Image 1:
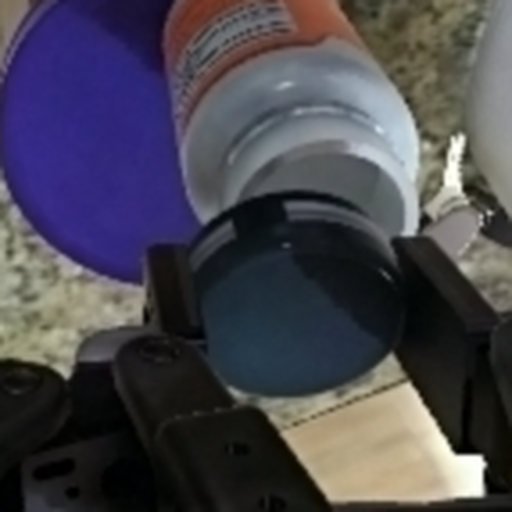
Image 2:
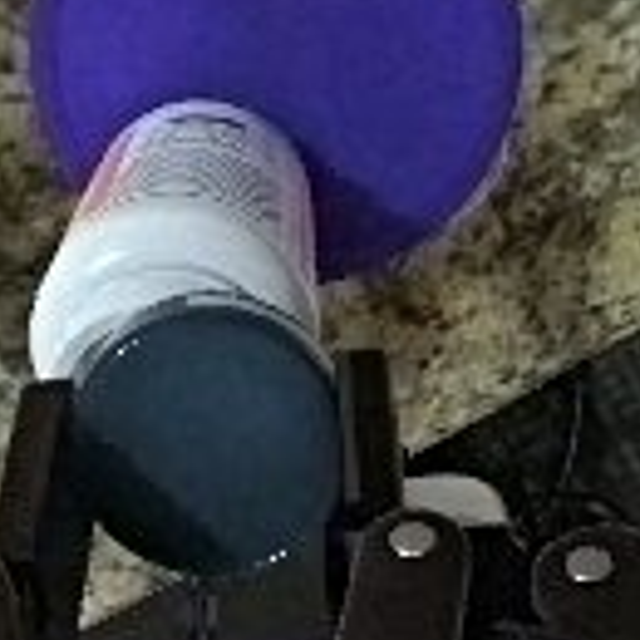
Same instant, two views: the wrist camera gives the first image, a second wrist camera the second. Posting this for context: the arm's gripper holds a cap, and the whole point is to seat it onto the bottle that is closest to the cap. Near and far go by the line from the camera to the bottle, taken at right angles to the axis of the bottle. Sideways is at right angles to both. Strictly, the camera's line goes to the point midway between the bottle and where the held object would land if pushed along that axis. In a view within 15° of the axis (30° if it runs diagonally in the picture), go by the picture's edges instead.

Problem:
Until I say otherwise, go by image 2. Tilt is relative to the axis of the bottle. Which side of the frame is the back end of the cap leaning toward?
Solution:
Left

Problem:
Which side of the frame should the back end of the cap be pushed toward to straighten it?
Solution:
Right

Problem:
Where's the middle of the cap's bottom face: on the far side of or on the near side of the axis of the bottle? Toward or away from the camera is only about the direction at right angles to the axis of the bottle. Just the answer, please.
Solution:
near side

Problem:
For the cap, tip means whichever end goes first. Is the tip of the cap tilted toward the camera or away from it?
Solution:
away
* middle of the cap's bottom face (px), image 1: [284, 272]
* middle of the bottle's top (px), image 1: [324, 224]
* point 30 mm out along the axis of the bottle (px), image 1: [363, 322]
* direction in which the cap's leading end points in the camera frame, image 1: [-0.04, -0.57, 0.82]
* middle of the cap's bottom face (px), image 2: [214, 419]
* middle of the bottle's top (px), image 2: [161, 413]
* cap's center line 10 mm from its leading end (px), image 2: [209, 444]
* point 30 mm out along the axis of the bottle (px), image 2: [142, 519]
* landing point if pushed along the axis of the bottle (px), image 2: [218, 388]
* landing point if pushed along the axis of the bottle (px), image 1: [275, 241]
